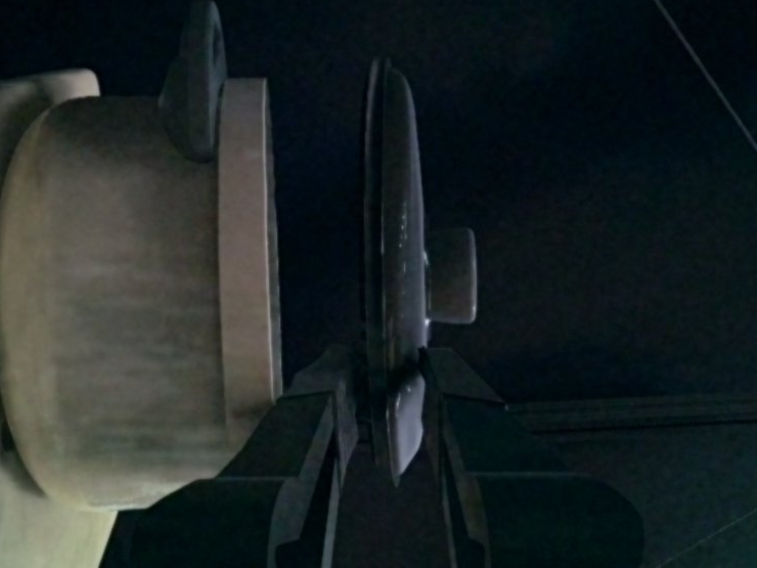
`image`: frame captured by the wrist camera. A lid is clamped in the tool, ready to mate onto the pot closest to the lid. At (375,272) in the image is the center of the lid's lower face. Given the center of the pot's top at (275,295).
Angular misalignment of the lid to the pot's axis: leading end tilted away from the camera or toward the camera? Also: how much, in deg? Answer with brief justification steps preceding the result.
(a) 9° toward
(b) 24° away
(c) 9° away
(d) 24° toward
Leading end at (375,272)
20 mm back along its center line: (445,270)
If it were straight, that would be at (443,269)
The difference has a component of 2.1 px toward the camera
At about 0.65 px/mm, that's 2.1 / 0.65 = 3.2 mm
Its tail end leans asin(3.2 / 20) = 9° that way, so its leading end points away from the camera
So: c
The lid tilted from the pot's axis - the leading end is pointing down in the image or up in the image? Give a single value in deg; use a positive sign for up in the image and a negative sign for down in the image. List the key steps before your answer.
Leading end at (375,272)
20 mm back along its center line: (445,270)
If it were straight, that would be at (443,269)
The difference has a component of 1.1 px down in the image
At about 3.46 px/mm, that's 1.1 / 3.46 = 0.3 mm
Its tail end leans asin(0.3 / 20) = 1° that way, so its leading end points up in the image
So: 1
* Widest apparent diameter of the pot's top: 436 px
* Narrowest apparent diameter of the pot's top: 11 px
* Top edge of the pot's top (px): (268,82)
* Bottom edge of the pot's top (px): (283,509)
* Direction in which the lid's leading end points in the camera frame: [-1.00, 0.02, 0.07]
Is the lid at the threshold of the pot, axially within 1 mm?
No
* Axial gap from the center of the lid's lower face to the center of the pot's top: 28.6 mm
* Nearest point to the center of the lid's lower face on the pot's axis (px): (380,291)
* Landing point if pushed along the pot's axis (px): (275,275)
